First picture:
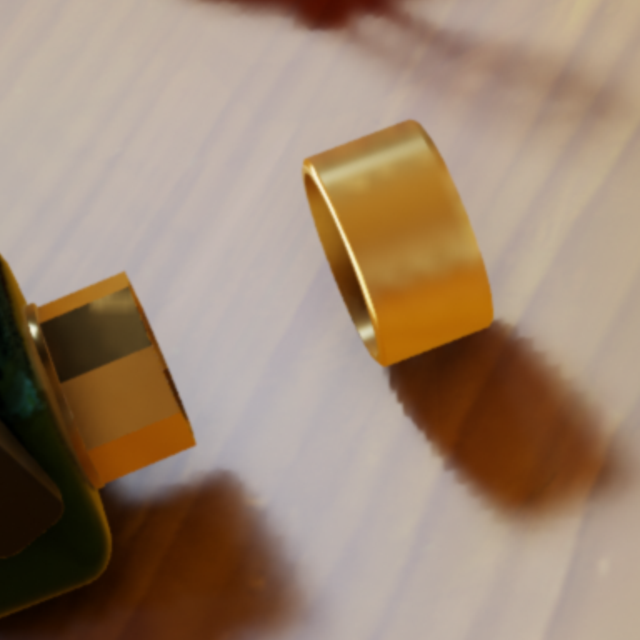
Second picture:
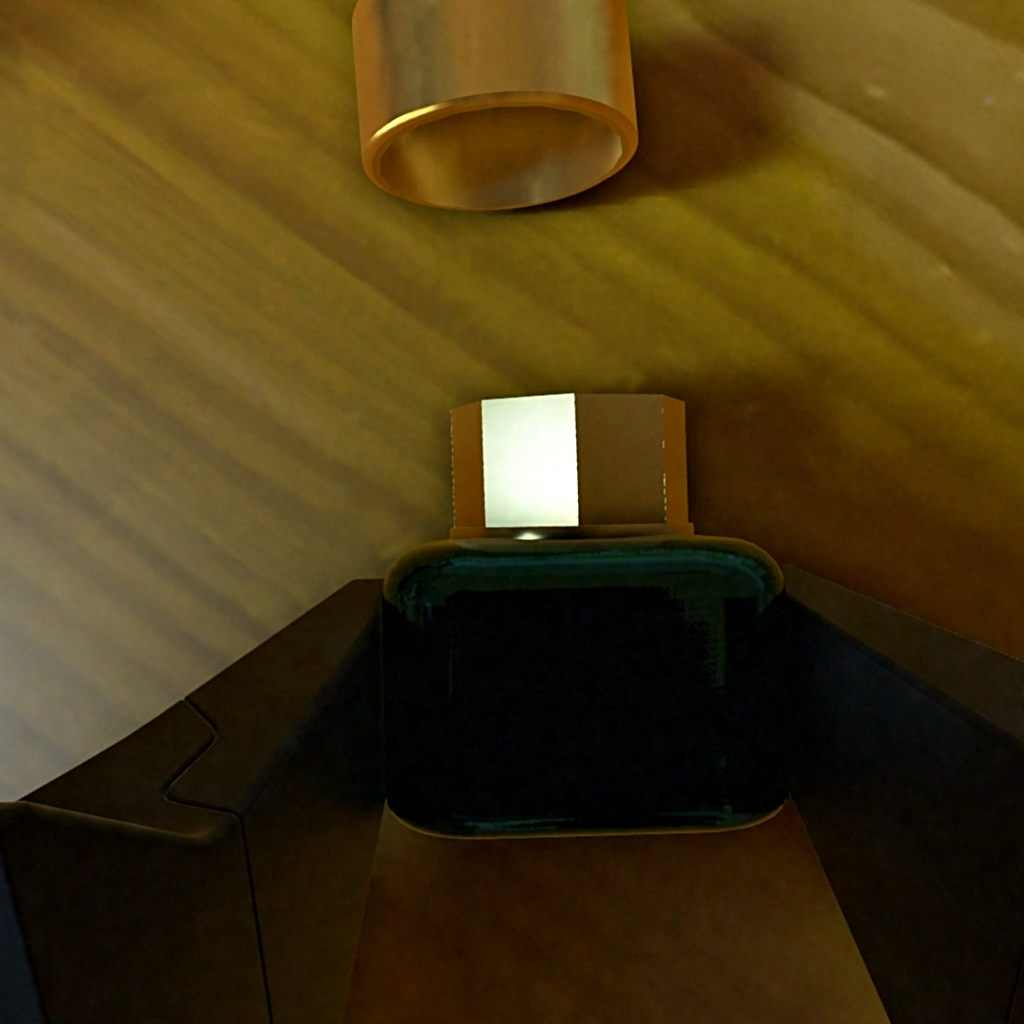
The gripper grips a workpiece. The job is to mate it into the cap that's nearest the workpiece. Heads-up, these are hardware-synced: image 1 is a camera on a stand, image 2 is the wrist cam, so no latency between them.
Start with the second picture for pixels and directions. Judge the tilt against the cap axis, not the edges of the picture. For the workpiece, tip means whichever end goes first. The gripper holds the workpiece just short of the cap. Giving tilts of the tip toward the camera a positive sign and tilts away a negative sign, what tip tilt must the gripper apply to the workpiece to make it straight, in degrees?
-3°

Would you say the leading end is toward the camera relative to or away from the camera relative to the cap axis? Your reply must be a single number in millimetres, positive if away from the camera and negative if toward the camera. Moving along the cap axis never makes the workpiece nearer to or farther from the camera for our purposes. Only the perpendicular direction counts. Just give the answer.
0.3

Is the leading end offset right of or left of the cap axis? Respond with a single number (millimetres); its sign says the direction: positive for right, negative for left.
5.1

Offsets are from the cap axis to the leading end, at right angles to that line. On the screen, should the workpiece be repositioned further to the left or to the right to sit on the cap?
It should be repositioned further to the left.

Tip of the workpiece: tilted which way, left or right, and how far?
4° to the right

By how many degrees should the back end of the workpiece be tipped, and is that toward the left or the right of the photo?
4°, toward the right.
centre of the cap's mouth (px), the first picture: (340, 264)
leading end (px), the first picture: (163, 357)
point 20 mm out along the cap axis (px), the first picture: (203, 316)
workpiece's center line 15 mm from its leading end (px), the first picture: (58, 397)
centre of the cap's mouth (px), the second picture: (500, 162)
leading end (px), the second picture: (567, 402)
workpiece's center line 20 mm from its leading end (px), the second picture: (571, 584)
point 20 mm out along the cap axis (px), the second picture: (515, 340)
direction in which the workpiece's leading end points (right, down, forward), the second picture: [-0.02, -1.00, 0.01]
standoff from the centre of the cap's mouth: 27.3 mm
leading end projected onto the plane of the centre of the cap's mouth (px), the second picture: (546, 159)
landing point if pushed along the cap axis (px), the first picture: (351, 284)

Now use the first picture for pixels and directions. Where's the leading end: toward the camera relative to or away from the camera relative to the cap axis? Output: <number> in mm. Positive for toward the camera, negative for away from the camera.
4.1

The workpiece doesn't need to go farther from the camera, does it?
Yes, it does.

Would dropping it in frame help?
No

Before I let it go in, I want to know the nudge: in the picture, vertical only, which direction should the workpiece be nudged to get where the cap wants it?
Up

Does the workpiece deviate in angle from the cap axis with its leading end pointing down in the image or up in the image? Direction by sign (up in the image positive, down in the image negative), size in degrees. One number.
0
